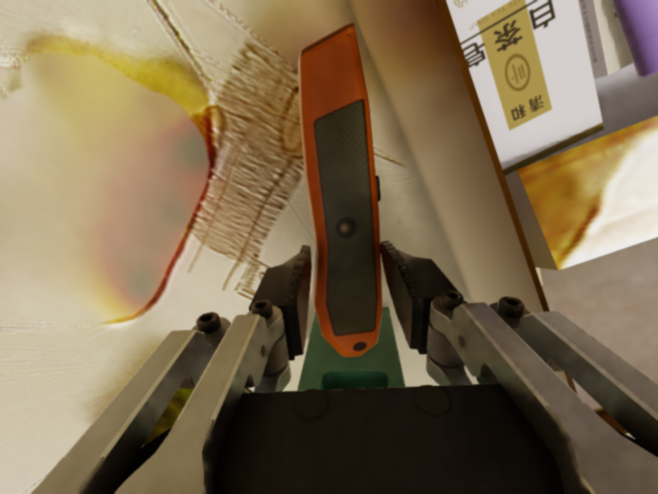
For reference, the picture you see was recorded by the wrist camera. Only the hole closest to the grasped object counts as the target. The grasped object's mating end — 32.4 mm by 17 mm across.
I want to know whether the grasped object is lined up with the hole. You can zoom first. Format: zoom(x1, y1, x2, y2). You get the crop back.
zoom(140, 94, 540, 494)
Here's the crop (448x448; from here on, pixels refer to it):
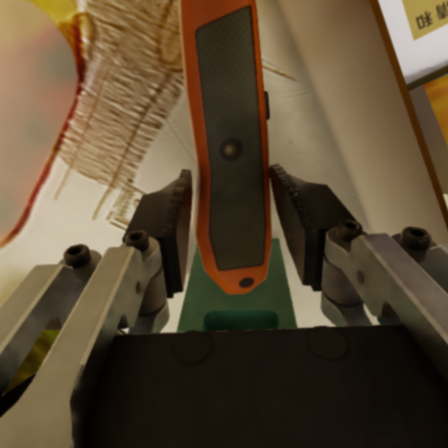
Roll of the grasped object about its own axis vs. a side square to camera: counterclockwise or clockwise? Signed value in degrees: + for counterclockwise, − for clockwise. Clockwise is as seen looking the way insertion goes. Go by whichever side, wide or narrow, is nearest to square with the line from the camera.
+11
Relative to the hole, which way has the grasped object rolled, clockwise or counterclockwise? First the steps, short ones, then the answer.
Across its leading end, its midline runs from (226, 288) to (249, 284)
Matched to the hole, that would run from (226, 286) to (250, 286)
So it's rolled about 15° counterclockwise
Final answer: Counterclockwise
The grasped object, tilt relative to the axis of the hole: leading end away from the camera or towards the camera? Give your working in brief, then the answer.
If it were straight, the grasped object would be seen about 50° from end-on
It's seen about 53° from end-on
Its rear end leans 53 - 50 = 3° away from the camera, so its leading end points towards the camera
Final answer: Towards
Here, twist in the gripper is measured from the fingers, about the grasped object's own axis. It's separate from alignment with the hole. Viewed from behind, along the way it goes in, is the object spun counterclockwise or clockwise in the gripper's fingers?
counterclockwise
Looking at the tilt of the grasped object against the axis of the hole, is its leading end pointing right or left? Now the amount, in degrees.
0°
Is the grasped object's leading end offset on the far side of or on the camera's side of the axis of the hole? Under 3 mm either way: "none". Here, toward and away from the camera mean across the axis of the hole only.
Far side
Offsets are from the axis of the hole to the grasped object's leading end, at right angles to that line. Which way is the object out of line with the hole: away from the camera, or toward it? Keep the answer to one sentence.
It is out of line away from the camera.
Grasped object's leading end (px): (238, 286)
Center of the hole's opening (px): (240, 327)
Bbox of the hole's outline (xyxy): [201, 310, 280, 347]
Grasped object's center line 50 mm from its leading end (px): (229, 189)
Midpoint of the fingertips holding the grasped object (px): (230, 178)
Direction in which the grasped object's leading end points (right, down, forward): [0.10, 0.95, 0.29]
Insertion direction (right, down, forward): [0.09, 0.94, 0.33]
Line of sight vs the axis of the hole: 44°
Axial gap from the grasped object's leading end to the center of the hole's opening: 19.6 mm
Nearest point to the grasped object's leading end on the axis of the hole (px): (238, 295)
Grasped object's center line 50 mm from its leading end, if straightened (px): (230, 191)
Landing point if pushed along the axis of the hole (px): (240, 318)
